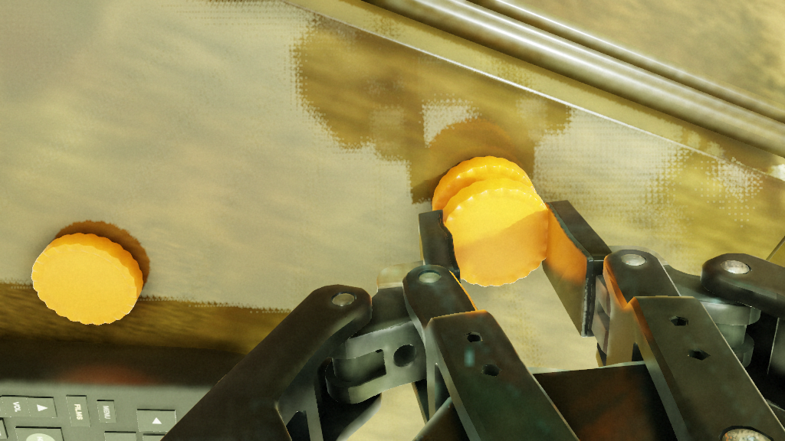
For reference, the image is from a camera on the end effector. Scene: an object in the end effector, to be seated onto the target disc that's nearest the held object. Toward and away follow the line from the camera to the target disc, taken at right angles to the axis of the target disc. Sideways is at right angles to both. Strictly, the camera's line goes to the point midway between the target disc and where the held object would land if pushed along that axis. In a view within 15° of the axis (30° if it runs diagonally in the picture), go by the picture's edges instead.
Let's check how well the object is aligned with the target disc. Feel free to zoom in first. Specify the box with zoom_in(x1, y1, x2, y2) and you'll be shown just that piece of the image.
zoom_in(350, 110, 550, 310)
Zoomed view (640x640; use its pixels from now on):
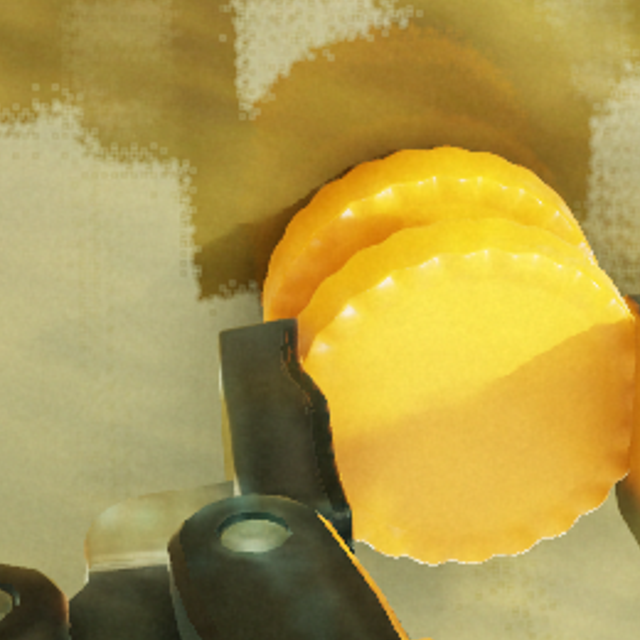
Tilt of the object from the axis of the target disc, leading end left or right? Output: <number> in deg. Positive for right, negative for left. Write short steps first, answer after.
Leading end at (455, 376)
10 mm back along its center line: (478, 435)
If it were straight, that would be at (476, 437)
The difference has a component of 2.2 px right
At about 11.96 px/mm, that's 2.2 / 11.96 = 0.2 mm
Its rear end leans asin(0.2 / 10) = 1° that way, so its leading end points left
Answer: -1
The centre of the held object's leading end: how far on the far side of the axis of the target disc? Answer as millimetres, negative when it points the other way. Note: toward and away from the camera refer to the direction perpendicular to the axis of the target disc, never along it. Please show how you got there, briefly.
Leading end at (455, 376), target disc at (437, 329)
Gap along the axis ≈ 11.1 mm
Pushed straight on, it lands at (433, 314)
Its miss has a component of 15.0 px towards the camera
Scale that way ≈ 9.01 px/mm
Offset = 15.0 / 9.01 = 1.7 mm
Answer: -1.7
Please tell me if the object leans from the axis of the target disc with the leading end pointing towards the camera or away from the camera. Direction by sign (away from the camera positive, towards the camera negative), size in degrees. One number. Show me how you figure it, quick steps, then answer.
Leading end at (455, 376)
10 mm back along its center line: (478, 435)
If it were straight, that would be at (476, 437)
The difference has a component of 1.7 px towards the camera
At about 9.66 px/mm, that's 1.7 / 9.66 = 0.2 mm
Its rear end leans asin(0.2 / 10) = 1° that way, so its leading end points away from the camera
Answer: +1
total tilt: 1°
